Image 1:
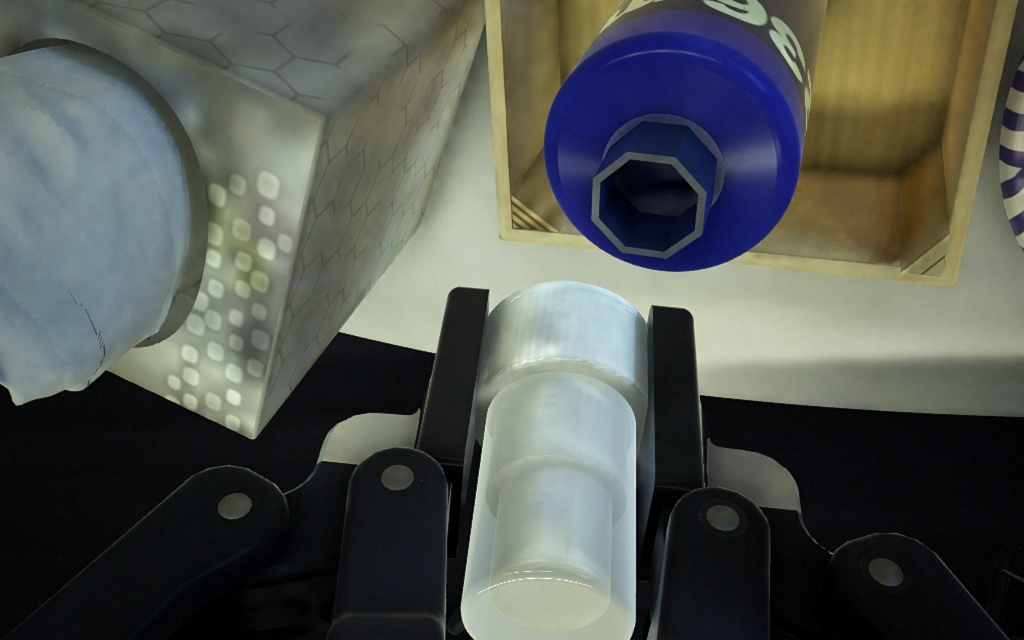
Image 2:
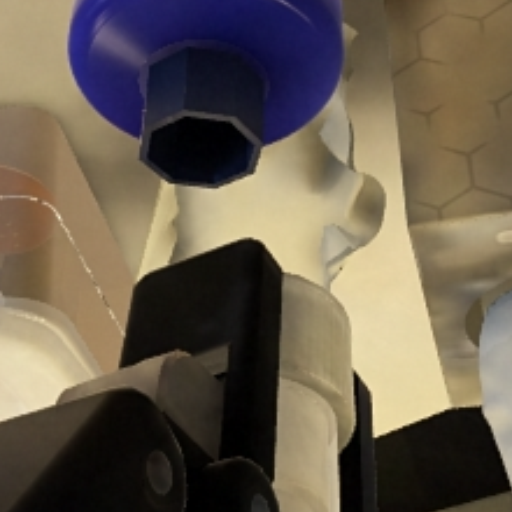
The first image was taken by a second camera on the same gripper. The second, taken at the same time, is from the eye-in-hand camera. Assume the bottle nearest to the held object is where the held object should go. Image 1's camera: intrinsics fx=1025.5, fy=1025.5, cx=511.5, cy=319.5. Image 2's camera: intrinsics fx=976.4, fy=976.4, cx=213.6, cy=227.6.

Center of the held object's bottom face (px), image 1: (566, 347)
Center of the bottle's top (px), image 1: (647, 206)
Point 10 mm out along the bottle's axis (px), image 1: (636, 232)
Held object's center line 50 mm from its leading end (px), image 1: (547, 618)
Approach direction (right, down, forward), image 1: [0.29, -0.54, 0.79]
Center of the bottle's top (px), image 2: (200, 152)
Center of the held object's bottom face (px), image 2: (259, 332)
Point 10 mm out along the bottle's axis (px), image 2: (198, 199)
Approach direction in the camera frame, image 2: [0.03, -0.83, 0.56]
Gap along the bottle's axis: 35 mm
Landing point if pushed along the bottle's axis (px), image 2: (261, 152)
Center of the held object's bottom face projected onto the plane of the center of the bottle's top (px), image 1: (612, 243)

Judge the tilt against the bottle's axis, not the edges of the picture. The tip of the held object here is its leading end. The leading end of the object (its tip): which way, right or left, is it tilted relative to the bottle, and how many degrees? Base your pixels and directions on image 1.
Left, 13°

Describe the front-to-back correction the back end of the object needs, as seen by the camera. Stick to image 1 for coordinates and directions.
Leaning toward the camera

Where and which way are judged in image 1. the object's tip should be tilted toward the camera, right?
no

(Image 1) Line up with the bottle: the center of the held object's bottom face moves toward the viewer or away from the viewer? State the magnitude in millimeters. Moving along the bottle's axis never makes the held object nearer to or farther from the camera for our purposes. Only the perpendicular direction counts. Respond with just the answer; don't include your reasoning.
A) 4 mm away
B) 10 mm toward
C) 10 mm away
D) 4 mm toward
B

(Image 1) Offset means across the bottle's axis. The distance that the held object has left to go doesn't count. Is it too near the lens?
No
